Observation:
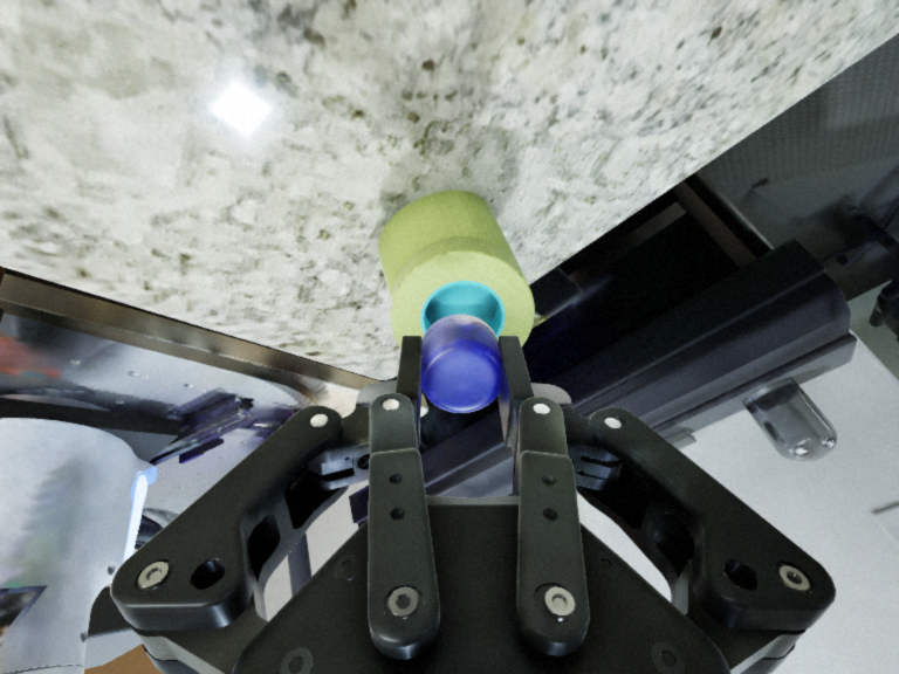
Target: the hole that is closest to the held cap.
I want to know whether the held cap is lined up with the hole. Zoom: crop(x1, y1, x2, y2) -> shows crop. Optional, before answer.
crop(350, 240, 550, 440)
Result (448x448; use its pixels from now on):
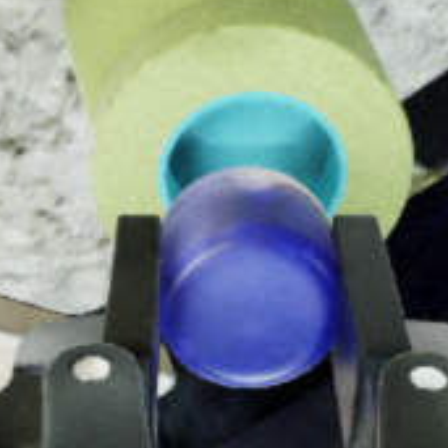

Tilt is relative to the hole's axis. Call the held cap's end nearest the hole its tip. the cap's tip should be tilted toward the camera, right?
yes

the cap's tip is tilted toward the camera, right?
no

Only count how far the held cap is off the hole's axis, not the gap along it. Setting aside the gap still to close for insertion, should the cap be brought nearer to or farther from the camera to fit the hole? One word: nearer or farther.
farther
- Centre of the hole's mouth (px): (253, 177)
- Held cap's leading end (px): (244, 246)
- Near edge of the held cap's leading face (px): (234, 166)
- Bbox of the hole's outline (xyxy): [165, 98, 340, 250]
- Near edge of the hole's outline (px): (243, 99)
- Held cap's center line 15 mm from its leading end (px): (249, 289)
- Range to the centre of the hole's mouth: 20.4 cm
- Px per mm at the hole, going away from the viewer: 4.3
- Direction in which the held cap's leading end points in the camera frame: [-0.03, -0.44, 0.90]
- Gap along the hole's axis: 29.0 mm
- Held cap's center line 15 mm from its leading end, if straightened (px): (250, 297)
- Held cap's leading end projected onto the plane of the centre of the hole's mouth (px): (235, 165)
